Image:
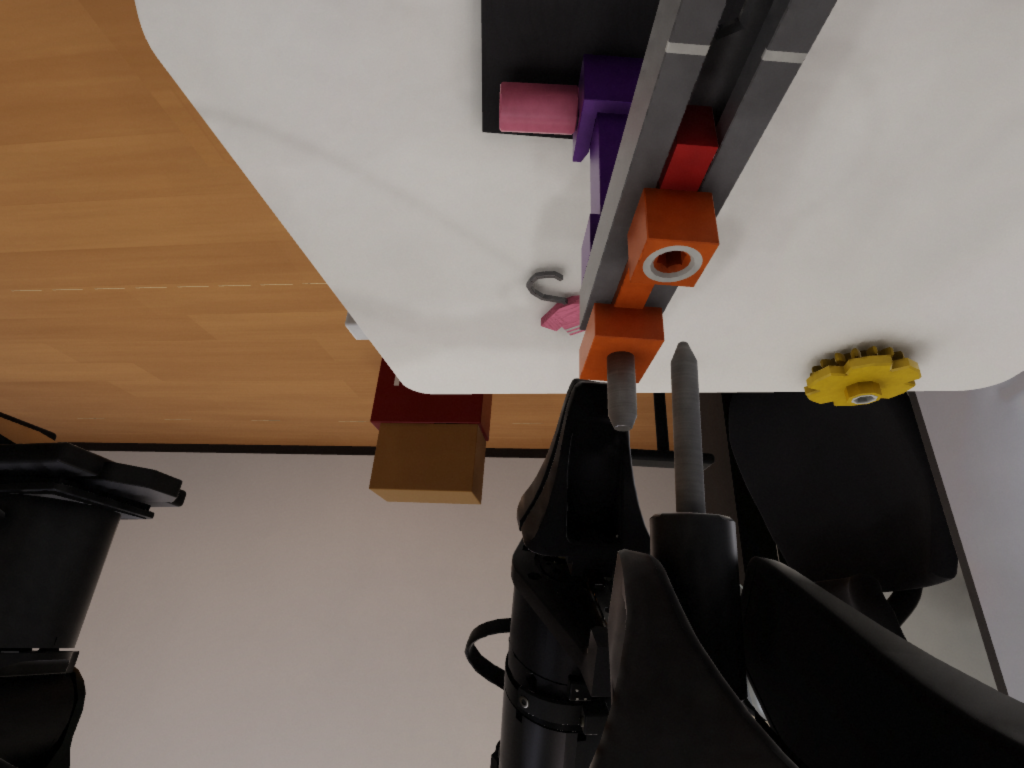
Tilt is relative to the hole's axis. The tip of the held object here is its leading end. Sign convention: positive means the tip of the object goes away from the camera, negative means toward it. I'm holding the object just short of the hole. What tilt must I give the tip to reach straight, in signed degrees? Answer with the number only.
7
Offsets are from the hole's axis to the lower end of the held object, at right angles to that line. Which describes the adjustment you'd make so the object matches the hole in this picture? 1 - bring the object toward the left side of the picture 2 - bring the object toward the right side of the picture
1
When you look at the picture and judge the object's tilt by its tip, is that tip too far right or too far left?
The tip is too far right.
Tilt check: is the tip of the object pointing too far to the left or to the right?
right
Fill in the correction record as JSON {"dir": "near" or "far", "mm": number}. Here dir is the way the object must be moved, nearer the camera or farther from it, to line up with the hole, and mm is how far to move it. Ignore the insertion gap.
{"dir": "far", "mm": 1.7}
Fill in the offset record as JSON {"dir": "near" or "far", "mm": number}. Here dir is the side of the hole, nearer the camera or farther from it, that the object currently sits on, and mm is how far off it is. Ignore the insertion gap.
{"dir": "near", "mm": 1.7}
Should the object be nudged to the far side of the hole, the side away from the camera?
Yes
